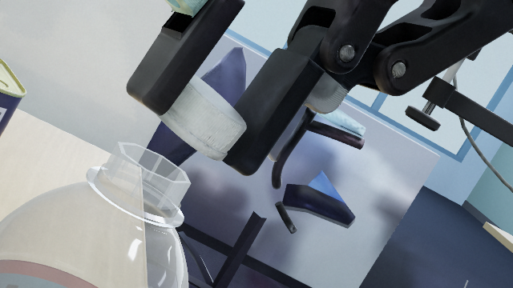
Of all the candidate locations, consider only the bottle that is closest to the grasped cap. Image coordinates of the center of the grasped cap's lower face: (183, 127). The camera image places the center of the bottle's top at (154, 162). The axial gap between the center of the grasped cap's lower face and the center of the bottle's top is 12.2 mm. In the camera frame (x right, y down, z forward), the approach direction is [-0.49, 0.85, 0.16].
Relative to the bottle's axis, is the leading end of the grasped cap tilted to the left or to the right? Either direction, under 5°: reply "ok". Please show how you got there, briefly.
Leading end at (183, 127)
10 mm back along its center line: (206, 101)
If it were straight, that would be at (200, 97)
The difference has a component of 7.1 px to the right
At about 3.55 px/mm, that's 7.1 / 3.55 = 2.0 mm
Its top leans asin(2.0 / 10) = 12° that way, so its leading end points to the left
Answer: Left
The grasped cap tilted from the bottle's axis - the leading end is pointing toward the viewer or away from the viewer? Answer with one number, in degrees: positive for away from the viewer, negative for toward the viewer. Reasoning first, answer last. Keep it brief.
If it were straight, the grasped cap would be seen about 79° from end-on
It's seen about 79° from end-on
Its top leans 79 - 79 = 0°
Answer: 0
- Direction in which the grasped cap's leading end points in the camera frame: [-0.66, 0.74, 0.14]
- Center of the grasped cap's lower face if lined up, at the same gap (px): (175, 125)
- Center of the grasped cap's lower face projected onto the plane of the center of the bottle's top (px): (163, 163)
